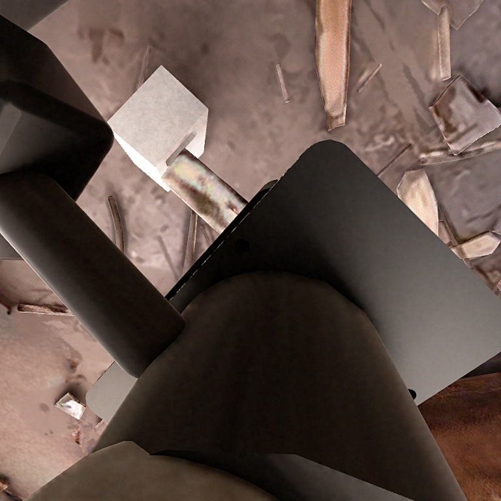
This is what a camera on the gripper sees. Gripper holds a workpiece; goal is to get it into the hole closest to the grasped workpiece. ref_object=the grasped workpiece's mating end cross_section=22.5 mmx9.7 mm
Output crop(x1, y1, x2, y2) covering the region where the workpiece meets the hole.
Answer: crop(80, 90, 250, 260)
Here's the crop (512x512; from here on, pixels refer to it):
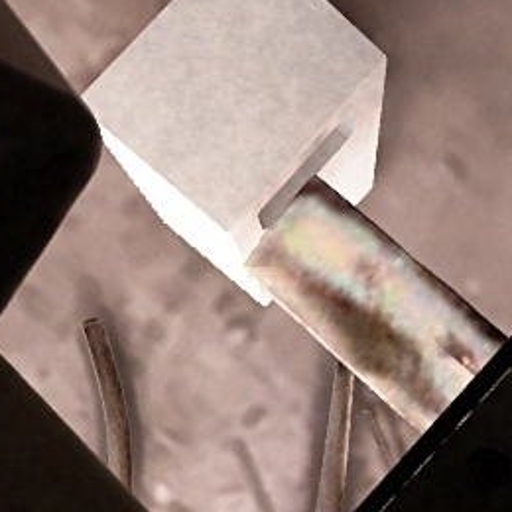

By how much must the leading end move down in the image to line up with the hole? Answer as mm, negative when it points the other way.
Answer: -10.6

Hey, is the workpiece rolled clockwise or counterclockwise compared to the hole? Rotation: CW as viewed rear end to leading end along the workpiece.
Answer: Counterclockwise

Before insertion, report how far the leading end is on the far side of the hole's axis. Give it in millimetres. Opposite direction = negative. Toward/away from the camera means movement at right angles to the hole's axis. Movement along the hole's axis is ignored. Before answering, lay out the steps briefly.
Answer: Leading end at x=277, y=221, hole at x=307, y=171
Gap along the axis ≈ 4.0 mm
Pushed straight in, it lands at x=260, y=206
Its miss has a component of 14.8 px toward the camera
Scale that way ≈ 1.31 px/mm
Offset = 14.8 / 1.31 = 11.3 mm
So: -11.3

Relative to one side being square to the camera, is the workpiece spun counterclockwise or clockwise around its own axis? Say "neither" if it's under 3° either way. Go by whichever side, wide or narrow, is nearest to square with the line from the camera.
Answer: Clockwise

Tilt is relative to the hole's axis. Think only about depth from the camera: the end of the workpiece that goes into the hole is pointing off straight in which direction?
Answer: Away from the camera
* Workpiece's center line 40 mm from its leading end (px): x=447, y=367
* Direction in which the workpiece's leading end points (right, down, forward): [-0.76, -0.65, -0.09]
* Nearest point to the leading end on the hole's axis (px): x=324, y=186
